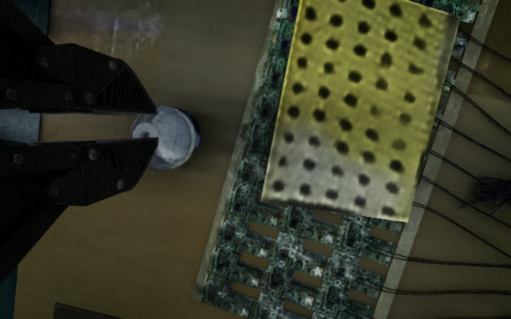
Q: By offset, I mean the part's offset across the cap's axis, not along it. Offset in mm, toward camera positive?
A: 8 mm

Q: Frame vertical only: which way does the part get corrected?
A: Toward the bottom

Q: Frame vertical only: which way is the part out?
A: Toward the top
